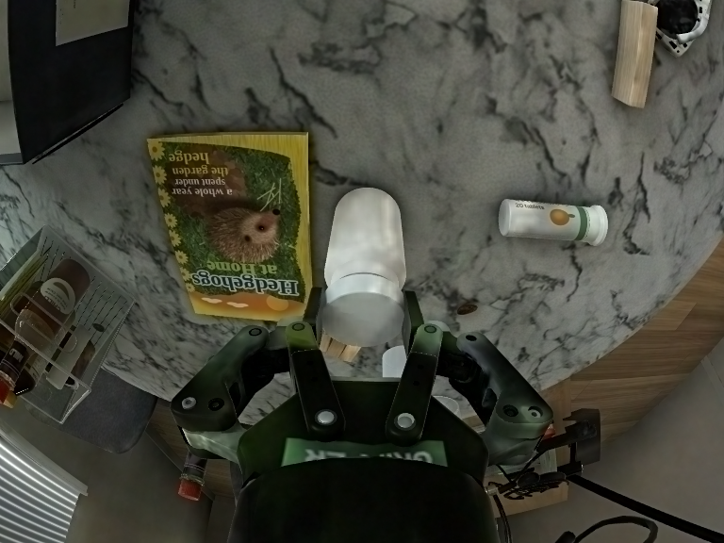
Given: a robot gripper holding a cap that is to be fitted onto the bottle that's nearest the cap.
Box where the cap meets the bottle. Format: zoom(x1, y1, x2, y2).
zoom(300, 240, 430, 370)
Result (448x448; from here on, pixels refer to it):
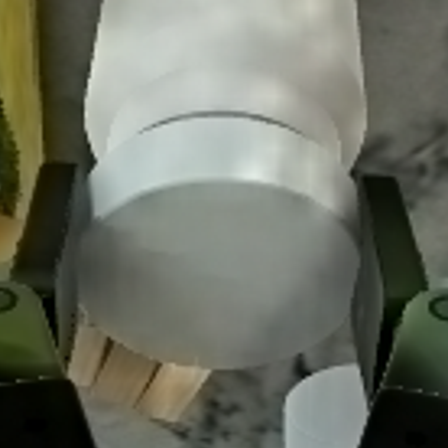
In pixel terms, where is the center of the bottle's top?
x=221, y=203
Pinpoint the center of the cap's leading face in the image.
x=219, y=222
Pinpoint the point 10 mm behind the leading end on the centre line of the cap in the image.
x=219, y=269
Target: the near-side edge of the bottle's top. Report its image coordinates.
x=225, y=109
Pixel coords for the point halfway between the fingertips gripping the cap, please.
x=219, y=211
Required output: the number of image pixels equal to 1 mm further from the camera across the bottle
4.2
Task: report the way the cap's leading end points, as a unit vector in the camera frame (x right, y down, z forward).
[0.01, -0.67, 0.74]
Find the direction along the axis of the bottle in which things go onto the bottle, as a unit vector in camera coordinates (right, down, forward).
[0.03, -0.65, 0.76]
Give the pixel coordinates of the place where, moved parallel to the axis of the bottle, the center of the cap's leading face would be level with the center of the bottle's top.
x=220, y=192
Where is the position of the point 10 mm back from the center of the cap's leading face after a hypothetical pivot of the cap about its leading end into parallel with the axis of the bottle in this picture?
x=217, y=268
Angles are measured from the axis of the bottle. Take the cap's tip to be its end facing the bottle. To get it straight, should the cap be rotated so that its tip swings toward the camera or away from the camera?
Away from the camera
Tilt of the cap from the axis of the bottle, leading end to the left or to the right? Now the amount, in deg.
1° left
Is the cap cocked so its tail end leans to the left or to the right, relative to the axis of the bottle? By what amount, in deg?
1° right
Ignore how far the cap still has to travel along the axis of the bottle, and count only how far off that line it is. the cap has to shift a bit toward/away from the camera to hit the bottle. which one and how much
away, 2.4 mm
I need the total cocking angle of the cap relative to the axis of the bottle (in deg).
2
